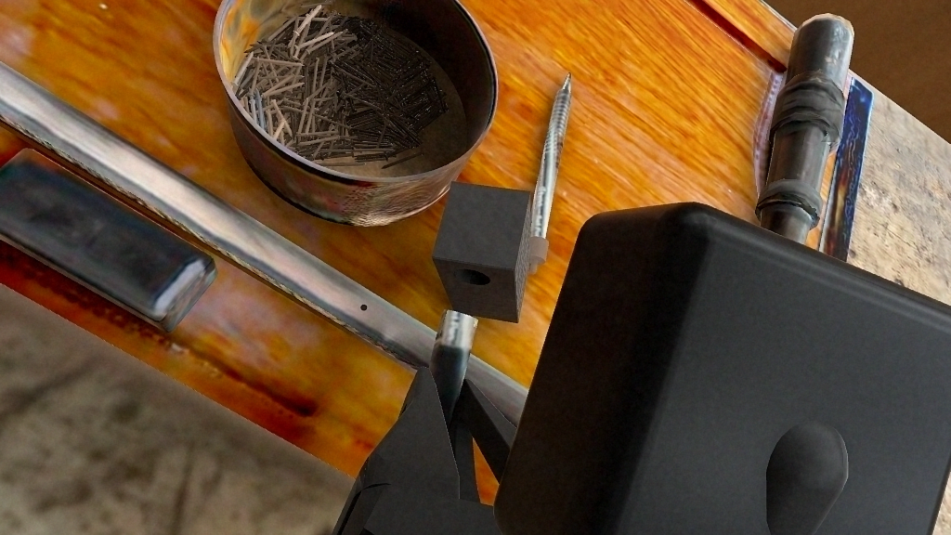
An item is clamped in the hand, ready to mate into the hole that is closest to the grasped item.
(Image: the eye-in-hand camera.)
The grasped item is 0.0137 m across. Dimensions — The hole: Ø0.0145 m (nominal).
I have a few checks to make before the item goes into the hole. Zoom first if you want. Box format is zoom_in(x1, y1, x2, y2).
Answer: zoom_in(380, 260, 570, 450)
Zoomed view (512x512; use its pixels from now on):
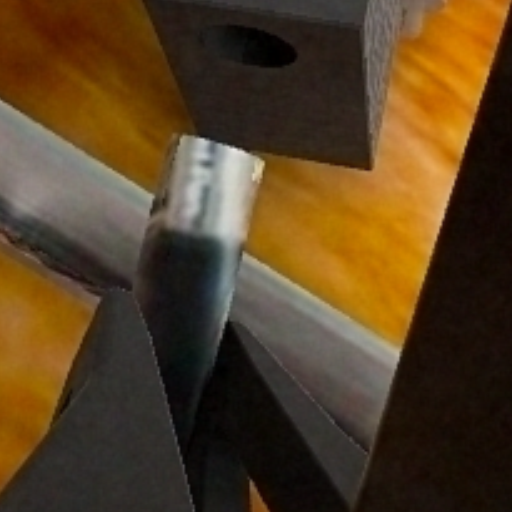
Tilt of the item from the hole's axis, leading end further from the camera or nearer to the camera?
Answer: nearer
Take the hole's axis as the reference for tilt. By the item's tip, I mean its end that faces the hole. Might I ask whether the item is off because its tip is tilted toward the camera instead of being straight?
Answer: Yes
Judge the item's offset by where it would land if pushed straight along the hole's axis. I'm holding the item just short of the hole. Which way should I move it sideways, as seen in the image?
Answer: Right.
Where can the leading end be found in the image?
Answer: (218, 147)
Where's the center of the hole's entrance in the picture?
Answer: (247, 46)
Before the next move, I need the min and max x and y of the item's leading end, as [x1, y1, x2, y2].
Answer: [171, 133, 264, 160]
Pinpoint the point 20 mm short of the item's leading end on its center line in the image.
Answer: (180, 293)
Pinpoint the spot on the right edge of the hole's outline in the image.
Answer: (298, 58)
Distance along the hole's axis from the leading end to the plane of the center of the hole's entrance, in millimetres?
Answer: 14.3 mm
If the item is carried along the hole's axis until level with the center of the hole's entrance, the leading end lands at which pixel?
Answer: (240, 51)
